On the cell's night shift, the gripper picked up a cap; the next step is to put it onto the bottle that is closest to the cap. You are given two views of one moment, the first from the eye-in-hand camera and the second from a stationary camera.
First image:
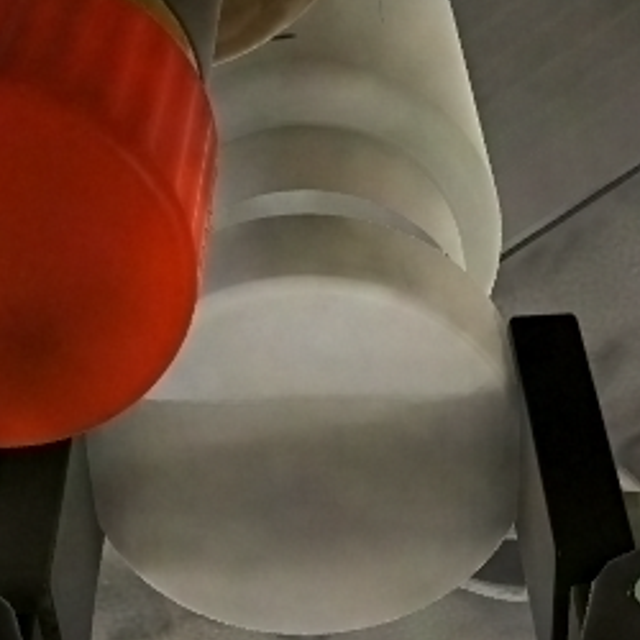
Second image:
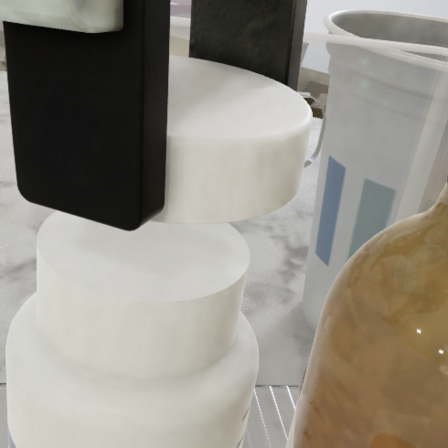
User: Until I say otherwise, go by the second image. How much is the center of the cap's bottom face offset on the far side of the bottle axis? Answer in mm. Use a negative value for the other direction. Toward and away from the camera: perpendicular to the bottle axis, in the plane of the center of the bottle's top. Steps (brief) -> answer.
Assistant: The second image: leading end at [169, 163], bottle at [146, 240]
The first image: leading end at [307, 399], bottle at [307, 341]
Let g be the gap along the axis, d the offset away from the second image's camera, and s the offset to the right in the second image
s ≈ 2.8 mm
In the second image it looks 14.1 mm out along the axis: 0.87 g + 0.49 d - 0.01 s = 14.1
In the first image it looks -0.1 mm across the axis (right is positive): -0.86 d - 0.51 s = -0.1
Solving: g = 17.1 mm, d = -1.5 mm
=> -1.5

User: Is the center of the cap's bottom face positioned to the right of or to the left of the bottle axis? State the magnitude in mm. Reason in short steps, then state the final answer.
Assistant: Leading end at [169, 163], bottle at [146, 240]
Gap along the axis ≈ 17.0 mm
Pushed straight on, it lands at [160, 246]
Its miss has a component of 14.8 px to the right
Scale that way ≈ 5.25 px/mm
Offset = 14.8 / 5.25 = 2.8 mm
=> right, 2.8 mm

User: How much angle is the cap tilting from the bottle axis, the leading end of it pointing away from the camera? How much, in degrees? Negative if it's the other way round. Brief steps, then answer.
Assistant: If it were straight, the cap would be seen about 68° from end-on
It's seen about 67° from end-on
Its back end leans 68 - 67 = 1° nearer to the camera, so its leading end points further from the camera
=> 1

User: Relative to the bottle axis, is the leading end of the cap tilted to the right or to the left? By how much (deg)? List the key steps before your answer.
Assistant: Leading end at [169, 163]
10 mm back along its center line: [175, 109]
If it were straight, that would be at [175, 109]
The difference has a component of 0.3 px to the left
At about 5.88 px/mm, that's 0.3 / 5.88 = 0.1 mm
Its back end leans asin(0.1 / 10) = 1° that way, so its leading end points to the right
=> right, 1°
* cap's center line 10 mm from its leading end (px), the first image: [309, 452]
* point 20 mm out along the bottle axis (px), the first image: [308, 438]
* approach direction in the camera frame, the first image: [-0.07, -0.57, 0.82]
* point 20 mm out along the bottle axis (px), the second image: [155, 142]
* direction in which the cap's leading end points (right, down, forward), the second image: [-0.13, 0.86, 0.49]
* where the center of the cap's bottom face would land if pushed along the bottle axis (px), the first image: [306, 318]
